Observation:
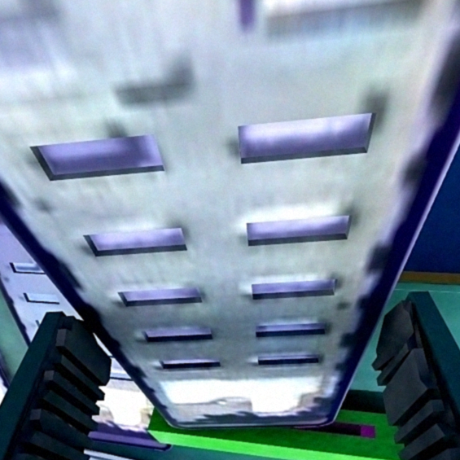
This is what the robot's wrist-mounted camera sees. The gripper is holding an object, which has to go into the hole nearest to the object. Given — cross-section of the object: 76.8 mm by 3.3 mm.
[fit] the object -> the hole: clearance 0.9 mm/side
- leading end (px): (251, 424)
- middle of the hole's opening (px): (277, 421)
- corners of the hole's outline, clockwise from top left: (200, 407), (360, 425), (361, 435), (198, 417)
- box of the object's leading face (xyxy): [183, 419, 321, 429]
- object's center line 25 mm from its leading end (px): (247, 406)
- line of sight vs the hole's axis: 18°
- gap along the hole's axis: 1.8 mm
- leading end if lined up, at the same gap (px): (277, 419)

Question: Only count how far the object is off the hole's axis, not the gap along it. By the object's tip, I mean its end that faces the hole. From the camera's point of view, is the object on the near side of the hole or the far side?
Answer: The near side.

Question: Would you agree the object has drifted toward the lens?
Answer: Yes

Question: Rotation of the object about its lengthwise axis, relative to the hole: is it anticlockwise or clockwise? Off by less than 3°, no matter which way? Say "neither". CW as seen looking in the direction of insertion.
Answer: anticlockwise

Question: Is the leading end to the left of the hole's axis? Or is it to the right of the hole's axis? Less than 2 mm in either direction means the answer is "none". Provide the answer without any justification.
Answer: left
